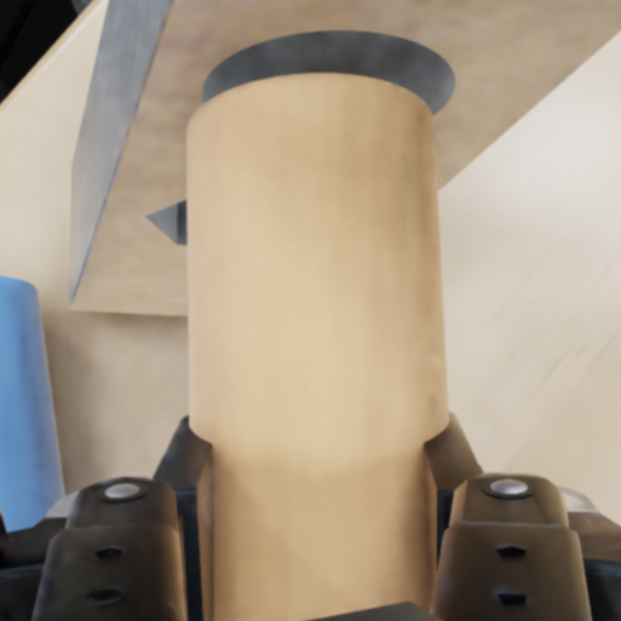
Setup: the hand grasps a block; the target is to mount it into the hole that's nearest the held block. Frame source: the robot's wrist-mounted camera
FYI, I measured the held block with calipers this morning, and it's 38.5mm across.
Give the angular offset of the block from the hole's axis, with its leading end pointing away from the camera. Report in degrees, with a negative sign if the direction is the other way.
0

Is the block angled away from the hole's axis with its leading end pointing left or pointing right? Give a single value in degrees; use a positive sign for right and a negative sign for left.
-1

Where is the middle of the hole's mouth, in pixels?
(327, 94)

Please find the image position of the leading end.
(309, 129)

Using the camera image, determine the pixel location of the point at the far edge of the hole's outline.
(327, 145)

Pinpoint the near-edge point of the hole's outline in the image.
(327, 30)

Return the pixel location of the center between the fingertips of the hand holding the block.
(319, 475)

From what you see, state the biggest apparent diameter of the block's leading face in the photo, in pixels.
247 px

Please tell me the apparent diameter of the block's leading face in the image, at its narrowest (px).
104 px

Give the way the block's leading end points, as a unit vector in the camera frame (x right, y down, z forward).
[-0.02, -0.98, 0.18]

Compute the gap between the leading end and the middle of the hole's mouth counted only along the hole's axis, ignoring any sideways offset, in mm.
6 mm

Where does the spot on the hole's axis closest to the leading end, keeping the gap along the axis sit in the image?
(328, 128)

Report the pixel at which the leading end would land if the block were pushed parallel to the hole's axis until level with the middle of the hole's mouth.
(308, 95)
